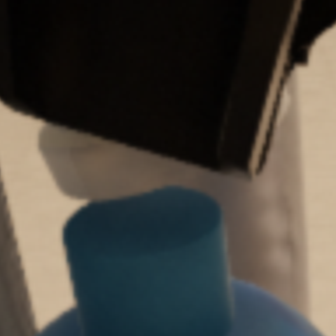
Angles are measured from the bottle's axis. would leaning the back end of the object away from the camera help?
no

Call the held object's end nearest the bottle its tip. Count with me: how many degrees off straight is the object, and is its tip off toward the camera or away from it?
5 degrees, toward the camera.

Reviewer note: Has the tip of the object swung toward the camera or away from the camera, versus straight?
The tip has swung 5° toward the camera.

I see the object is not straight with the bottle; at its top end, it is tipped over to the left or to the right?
It is tipped to the left.

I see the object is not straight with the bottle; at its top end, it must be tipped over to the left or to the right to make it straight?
It must be tipped to the right.

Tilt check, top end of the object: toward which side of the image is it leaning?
Left

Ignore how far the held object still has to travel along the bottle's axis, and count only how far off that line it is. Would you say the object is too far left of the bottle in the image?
No

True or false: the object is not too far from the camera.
False

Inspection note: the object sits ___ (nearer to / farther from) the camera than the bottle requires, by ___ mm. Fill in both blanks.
Farther from, 9.0 mm
